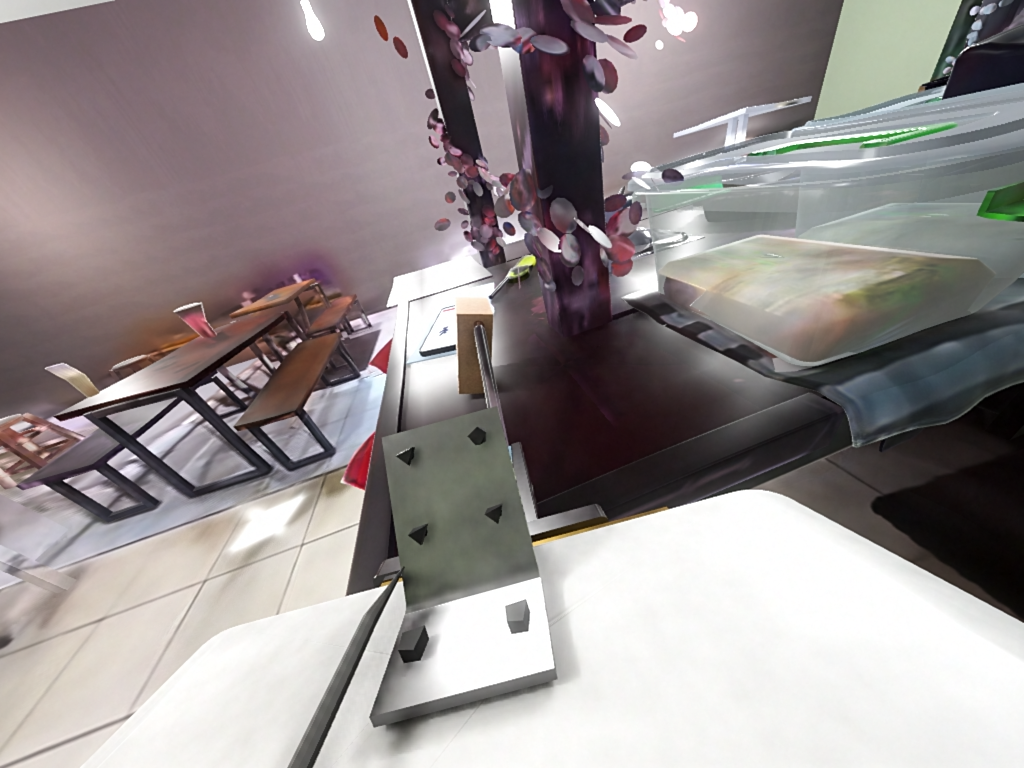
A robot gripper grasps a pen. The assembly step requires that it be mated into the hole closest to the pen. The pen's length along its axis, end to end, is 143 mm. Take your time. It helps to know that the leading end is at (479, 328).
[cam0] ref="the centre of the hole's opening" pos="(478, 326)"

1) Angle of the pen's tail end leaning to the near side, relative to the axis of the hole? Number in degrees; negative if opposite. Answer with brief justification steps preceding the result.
Leading end at (479, 328)
50 mm back along its center line: (488, 377)
If it were straight, that would be at (485, 355)
The difference has a component of 25.7 px to the far side
At about 1.26 px/mm, that's 25.7 / 1.26 = 20.4 mm
Its tail end leans asin(20.4 / 50) = 24° that way, so its leading end points to the near side
=> -24

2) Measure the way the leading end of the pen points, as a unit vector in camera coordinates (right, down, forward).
[-0.20, -0.82, 0.54]

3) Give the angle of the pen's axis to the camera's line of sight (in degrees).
46 degrees

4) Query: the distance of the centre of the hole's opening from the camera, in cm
25.4 cm

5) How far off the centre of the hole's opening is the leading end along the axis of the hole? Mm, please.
5.9 mm

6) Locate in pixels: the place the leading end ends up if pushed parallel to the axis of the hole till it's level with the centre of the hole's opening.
(478, 325)
